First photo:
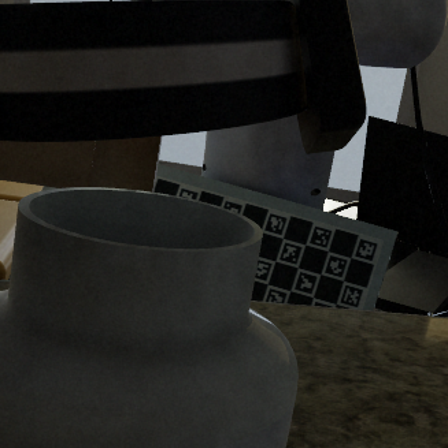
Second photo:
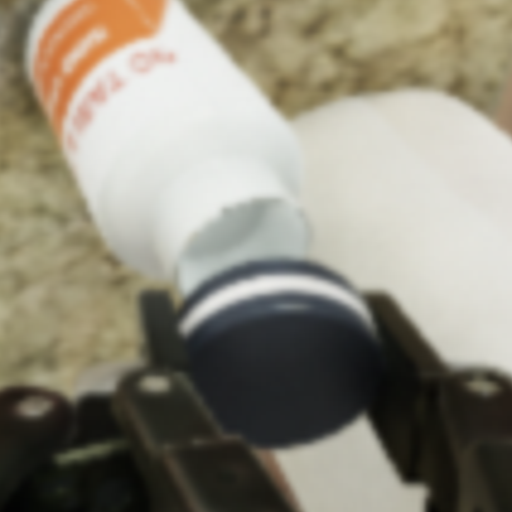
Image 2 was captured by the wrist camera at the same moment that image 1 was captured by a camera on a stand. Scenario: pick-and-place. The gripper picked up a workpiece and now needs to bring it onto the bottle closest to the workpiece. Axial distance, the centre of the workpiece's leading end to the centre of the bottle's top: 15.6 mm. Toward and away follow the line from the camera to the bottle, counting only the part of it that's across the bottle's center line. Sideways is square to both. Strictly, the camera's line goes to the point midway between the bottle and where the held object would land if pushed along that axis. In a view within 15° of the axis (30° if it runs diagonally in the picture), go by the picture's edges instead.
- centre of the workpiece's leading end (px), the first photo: (156, 117)
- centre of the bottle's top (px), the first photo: (149, 216)
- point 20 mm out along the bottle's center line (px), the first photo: (169, 81)
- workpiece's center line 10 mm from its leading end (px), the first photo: (142, 40)
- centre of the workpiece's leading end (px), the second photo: (267, 332)
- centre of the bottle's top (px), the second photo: (244, 257)
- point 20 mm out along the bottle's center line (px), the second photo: (286, 323)
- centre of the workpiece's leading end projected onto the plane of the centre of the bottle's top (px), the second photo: (236, 281)
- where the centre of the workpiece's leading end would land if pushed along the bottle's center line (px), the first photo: (140, 228)
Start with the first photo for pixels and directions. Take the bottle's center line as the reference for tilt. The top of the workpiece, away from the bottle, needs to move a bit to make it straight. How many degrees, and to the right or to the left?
16.5° to the right
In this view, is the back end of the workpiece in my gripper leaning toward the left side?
Yes
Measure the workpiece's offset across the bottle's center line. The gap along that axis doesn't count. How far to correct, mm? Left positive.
-1.0 mm
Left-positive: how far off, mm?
1.0 mm
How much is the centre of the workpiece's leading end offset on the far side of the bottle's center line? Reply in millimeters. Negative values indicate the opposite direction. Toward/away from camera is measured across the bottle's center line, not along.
-6.5
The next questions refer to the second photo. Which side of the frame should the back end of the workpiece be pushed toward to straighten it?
Right
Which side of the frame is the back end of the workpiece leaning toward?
Left
